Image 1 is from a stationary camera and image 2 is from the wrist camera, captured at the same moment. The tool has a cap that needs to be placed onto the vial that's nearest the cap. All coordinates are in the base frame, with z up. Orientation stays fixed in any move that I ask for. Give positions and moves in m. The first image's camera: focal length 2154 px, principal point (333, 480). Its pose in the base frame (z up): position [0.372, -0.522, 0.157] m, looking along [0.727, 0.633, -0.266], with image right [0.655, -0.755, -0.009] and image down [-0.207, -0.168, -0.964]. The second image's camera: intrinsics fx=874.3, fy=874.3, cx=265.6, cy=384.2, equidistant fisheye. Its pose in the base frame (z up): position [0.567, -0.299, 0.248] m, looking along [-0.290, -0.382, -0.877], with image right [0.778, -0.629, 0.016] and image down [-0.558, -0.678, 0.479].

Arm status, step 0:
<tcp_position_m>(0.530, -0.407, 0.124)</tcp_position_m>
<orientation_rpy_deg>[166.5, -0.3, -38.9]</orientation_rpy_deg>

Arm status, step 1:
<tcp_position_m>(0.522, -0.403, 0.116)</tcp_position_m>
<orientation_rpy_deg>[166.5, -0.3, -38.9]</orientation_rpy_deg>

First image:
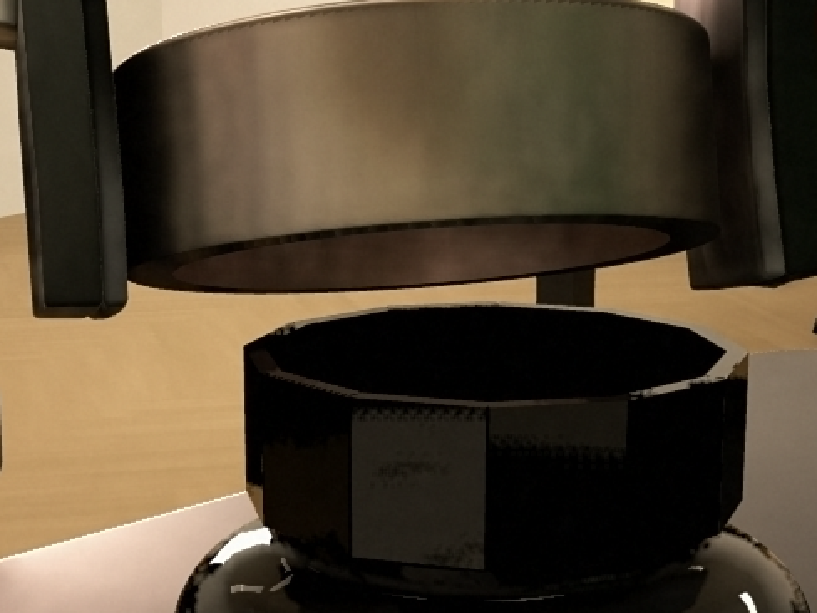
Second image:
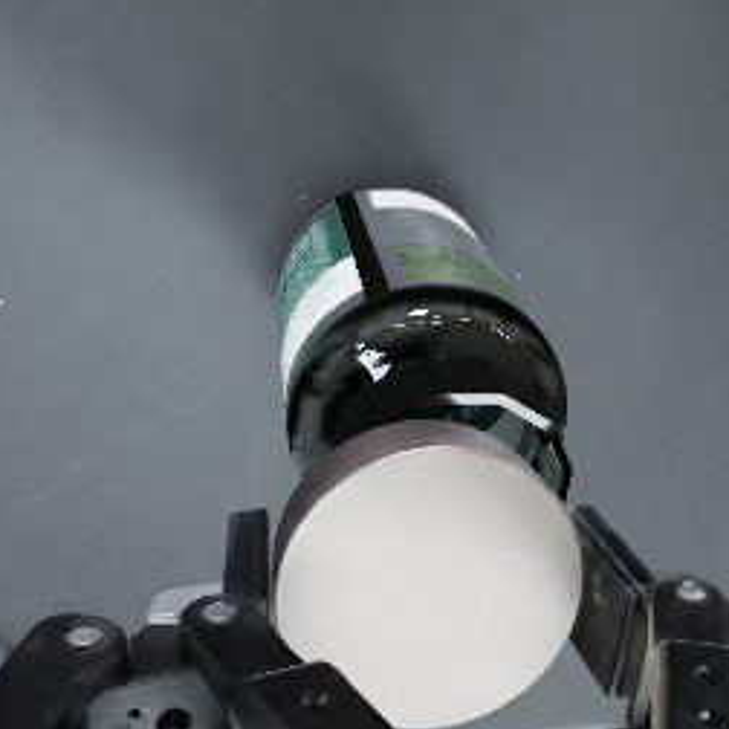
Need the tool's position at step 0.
(0.530, -0.407, 0.124)
